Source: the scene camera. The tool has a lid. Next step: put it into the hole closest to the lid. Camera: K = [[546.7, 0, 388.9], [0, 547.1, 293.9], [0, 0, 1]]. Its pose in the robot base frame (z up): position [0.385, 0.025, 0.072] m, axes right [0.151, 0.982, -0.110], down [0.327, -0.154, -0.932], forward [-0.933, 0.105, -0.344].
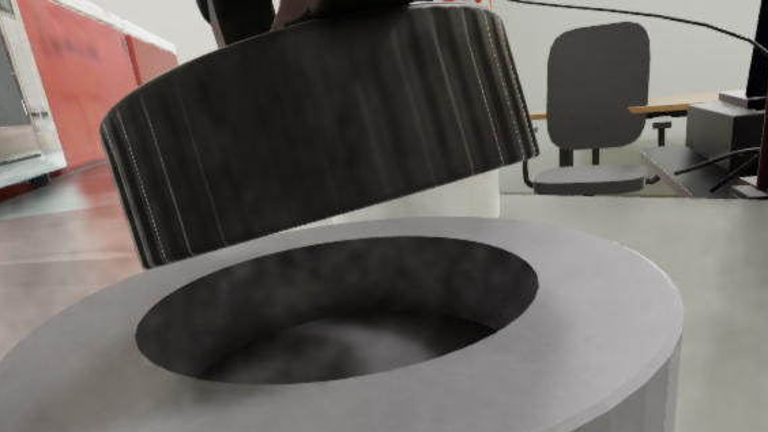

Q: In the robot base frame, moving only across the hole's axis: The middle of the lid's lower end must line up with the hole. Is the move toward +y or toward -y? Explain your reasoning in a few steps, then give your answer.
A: Move to the right ≈ -2.8 mm, along [0.03, 1.00, 0.00]
Move further from the camera ≈ -1.5 mm, along [-1.00, 0.03, 0.00]
y: -2.8 × 1.0 + -1.5 × 0.03 = -2.8 mm
Answer: -y
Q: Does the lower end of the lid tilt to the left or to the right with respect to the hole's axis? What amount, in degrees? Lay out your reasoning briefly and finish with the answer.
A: Lower end at [344, 214]
30 mm back along its center line: [293, 42]
If it were straight, that would be at [318, 29]
The difference has a component of 27.0 px to the left
At about 6.11 px/mm, that's 27.0 / 6.11 = 4.4 mm
Its top leans asin(4.4 / 30) = 8° that way, so its lower end points to the right
Answer: right, 8 degrees
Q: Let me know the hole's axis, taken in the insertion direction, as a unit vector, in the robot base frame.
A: [0.00, 0.00, -1.00]
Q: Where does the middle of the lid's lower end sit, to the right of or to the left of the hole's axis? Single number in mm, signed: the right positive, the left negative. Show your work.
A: Lower end at [344, 214], hole at [339, 287]
Gap along the axis ≈ 13.0 mm
Pushed straight in, it lands at [354, 282]
Its miss has a component of 15.0 px to the right
Scale that way ≈ 5.42 px/mm
Offset = 15.0 / 5.42 = 2.8 mm
Answer: 2.8
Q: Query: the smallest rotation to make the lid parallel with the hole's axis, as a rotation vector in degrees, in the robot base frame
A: [-8, 11, 0]
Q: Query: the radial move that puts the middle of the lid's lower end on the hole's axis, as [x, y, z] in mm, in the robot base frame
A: [1.4, -2.8, 0.0]
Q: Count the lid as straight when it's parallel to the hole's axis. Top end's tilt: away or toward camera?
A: away
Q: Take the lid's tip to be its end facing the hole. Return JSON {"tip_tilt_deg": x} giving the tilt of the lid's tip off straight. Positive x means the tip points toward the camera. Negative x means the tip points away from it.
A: {"tip_tilt_deg": 11}
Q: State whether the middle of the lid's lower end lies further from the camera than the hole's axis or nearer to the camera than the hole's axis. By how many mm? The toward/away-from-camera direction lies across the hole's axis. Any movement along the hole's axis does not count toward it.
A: further, 1.5 mm
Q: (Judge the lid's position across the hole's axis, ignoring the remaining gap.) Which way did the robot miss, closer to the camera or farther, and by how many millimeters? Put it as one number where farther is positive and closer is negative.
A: +1.5 mm
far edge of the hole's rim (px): [334, 241]
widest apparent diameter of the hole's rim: 406 px
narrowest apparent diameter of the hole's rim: 137 px
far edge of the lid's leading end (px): [346, 213]
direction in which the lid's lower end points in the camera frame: [0.27, 0.95, 0.16]
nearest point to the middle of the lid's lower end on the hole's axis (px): [329, 218]
